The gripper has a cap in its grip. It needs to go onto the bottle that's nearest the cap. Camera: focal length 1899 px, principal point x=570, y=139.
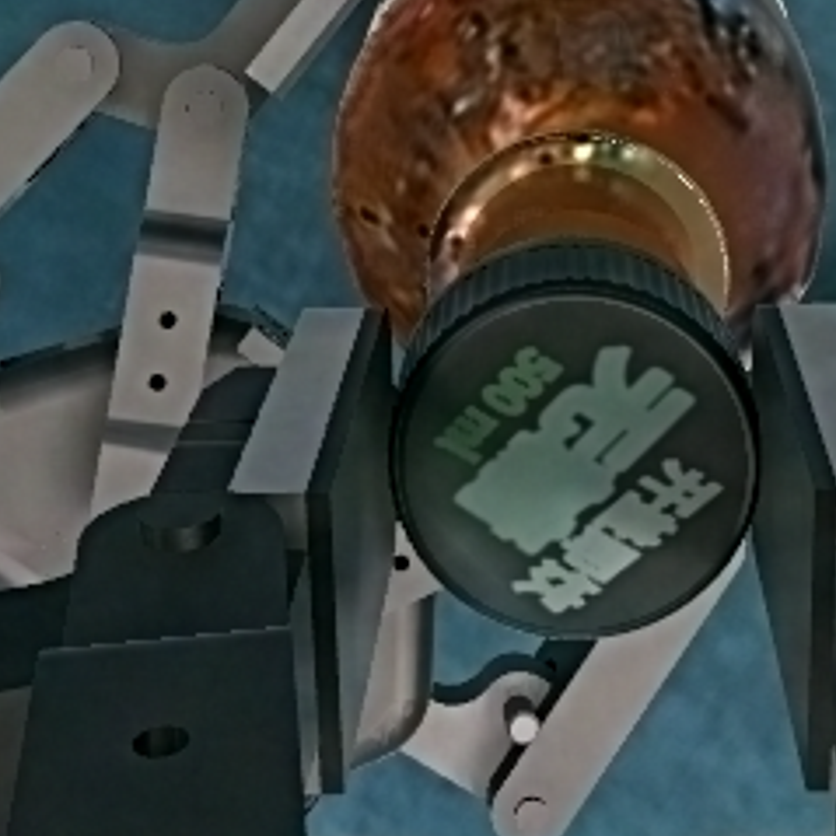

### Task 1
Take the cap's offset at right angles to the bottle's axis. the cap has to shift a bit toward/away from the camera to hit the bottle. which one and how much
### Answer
away, 3 mm
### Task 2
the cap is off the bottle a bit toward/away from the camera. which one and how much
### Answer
toward, 3 mm
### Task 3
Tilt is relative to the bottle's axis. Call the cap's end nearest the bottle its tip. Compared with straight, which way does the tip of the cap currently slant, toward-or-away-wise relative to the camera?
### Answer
Away from the camera
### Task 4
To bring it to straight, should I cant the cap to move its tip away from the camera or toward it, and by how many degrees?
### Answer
Tip toward the camera, 7°
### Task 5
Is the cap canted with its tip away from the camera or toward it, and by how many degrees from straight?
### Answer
Tip away from the camera, 7°
